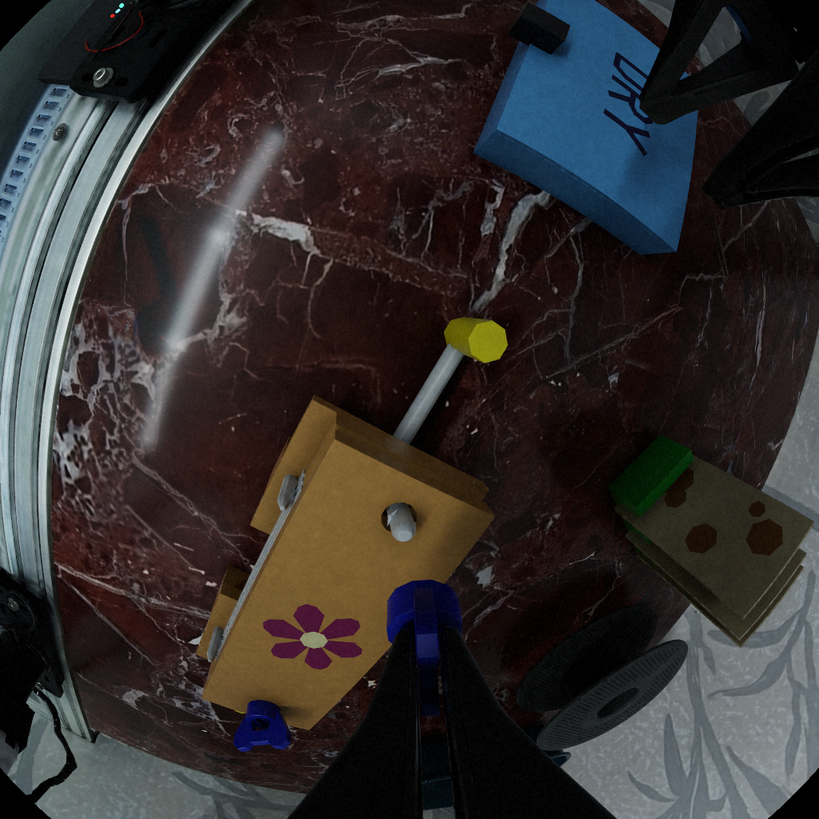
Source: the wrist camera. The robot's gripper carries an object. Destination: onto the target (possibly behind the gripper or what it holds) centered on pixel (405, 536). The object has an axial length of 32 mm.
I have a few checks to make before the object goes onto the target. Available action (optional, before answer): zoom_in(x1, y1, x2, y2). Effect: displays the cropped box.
zoom_in(330, 480, 520, 670)
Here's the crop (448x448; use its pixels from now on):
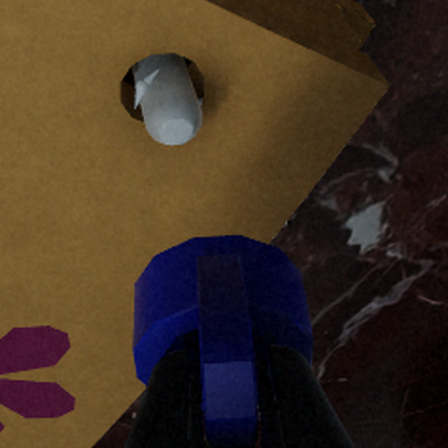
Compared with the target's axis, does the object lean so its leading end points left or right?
Right
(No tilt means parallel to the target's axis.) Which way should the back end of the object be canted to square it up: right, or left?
It should be canted right.
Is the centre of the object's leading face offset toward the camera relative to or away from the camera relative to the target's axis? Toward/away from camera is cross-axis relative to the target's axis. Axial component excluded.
Away
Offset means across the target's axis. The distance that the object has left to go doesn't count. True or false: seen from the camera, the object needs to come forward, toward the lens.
True
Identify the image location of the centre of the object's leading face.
(218, 291)
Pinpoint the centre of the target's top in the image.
(177, 132)
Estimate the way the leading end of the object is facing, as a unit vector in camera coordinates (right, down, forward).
[-0.02, -0.28, 0.96]
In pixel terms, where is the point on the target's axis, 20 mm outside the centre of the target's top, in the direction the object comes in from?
(201, 212)
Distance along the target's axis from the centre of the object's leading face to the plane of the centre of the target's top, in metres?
0.0321 m
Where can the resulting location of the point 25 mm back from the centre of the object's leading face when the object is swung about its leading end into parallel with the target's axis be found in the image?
(265, 441)
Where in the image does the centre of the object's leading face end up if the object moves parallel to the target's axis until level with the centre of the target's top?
(177, 151)
